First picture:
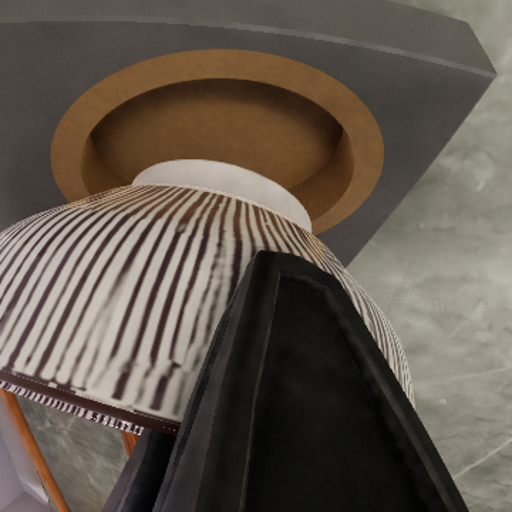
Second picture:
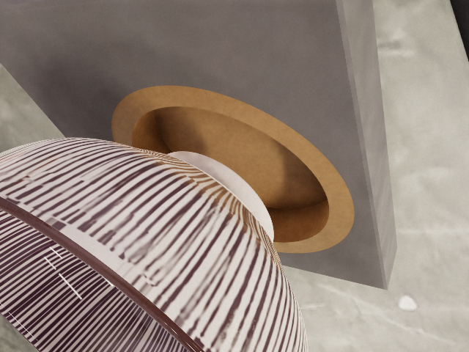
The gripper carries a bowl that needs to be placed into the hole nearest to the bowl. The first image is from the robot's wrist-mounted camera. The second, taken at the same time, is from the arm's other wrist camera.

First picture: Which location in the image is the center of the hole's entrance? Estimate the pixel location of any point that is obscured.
(217, 180)
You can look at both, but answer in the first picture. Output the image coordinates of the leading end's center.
(220, 214)
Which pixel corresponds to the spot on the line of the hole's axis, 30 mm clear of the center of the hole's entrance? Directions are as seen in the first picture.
(219, 280)
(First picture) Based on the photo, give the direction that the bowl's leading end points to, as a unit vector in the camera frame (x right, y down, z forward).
[0.27, -0.88, 0.39]
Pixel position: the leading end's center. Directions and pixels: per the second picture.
(211, 208)
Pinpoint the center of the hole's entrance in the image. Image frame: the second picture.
(225, 184)
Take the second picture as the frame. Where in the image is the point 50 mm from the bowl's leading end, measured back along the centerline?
(114, 324)
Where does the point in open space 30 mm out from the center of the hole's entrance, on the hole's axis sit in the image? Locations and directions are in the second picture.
(188, 256)
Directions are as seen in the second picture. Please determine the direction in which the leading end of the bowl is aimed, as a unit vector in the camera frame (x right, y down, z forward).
[0.50, -0.60, 0.62]
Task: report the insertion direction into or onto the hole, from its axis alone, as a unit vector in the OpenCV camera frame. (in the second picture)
[0.39, -0.77, 0.50]
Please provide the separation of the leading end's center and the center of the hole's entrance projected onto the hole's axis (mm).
10.4 mm
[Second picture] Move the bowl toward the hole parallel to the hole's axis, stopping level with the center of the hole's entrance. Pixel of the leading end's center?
(223, 185)
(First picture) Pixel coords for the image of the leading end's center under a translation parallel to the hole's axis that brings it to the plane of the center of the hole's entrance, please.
(219, 182)
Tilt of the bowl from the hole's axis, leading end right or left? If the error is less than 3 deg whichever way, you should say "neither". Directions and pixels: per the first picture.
right
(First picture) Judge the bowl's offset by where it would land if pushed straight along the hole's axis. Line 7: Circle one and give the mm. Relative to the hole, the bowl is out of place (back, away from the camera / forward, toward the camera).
Back, away from the camera, 1.1 mm
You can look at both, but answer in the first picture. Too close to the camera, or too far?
Too far.
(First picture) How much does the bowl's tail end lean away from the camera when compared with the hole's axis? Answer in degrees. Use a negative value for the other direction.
1
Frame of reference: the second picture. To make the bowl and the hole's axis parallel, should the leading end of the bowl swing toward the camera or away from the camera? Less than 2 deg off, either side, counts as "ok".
toward
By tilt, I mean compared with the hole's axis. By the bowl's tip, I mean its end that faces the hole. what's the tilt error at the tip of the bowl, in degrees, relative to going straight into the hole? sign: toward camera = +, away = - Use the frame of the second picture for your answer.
-9°
